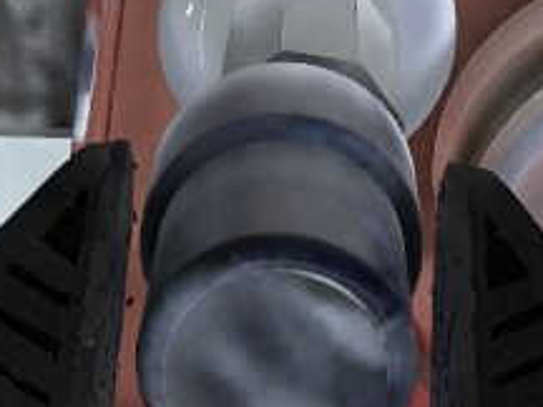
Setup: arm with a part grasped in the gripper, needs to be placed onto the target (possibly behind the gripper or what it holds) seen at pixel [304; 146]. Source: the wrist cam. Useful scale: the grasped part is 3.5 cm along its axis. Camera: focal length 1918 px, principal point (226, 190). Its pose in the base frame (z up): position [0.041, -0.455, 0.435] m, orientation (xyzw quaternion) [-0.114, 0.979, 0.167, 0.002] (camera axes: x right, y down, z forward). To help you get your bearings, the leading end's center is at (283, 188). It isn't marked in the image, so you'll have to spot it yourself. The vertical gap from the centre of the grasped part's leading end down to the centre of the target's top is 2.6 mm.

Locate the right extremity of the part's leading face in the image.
(415, 192)

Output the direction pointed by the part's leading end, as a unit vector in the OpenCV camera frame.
[0.04, -0.34, 0.94]

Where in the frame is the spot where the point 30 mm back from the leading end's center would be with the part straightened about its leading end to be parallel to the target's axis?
(276, 338)

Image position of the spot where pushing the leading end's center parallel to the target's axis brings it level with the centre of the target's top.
(283, 178)

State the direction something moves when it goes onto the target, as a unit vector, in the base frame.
[0.00, 0.00, -1.00]

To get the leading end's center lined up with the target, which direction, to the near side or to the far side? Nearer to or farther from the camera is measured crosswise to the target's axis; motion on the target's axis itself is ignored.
near side

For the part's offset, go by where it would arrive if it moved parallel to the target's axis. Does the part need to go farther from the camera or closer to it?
Closer to the camera, by 3 mm.

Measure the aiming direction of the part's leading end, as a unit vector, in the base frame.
[0.00, -0.01, -1.00]

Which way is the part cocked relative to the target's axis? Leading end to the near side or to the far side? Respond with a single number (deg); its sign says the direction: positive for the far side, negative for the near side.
-1

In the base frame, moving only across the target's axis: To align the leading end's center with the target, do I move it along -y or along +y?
-y

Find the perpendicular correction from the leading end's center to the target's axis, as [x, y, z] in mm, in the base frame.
[-1.0, -3.0, 0.0]

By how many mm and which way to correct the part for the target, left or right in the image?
2 mm right
